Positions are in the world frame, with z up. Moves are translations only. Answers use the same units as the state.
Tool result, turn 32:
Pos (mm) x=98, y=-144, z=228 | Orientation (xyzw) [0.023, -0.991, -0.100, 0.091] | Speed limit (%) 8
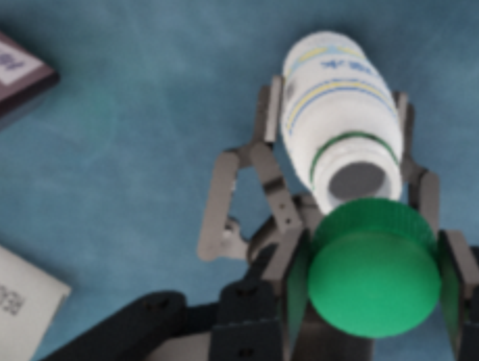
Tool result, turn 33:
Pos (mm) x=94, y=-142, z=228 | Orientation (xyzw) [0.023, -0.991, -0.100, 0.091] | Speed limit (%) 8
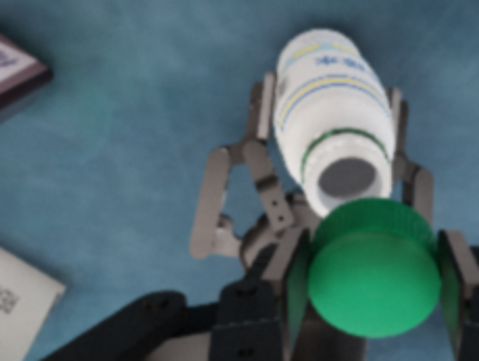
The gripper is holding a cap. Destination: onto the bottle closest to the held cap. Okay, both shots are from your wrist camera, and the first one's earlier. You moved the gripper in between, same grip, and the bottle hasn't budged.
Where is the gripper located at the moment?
x=94, y=-142, z=228

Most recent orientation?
[0.023, -0.991, -0.100, 0.091]

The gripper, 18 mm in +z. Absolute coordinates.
x=94, y=-142, z=246

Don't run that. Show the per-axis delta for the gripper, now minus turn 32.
x=-4, y=2, z=0
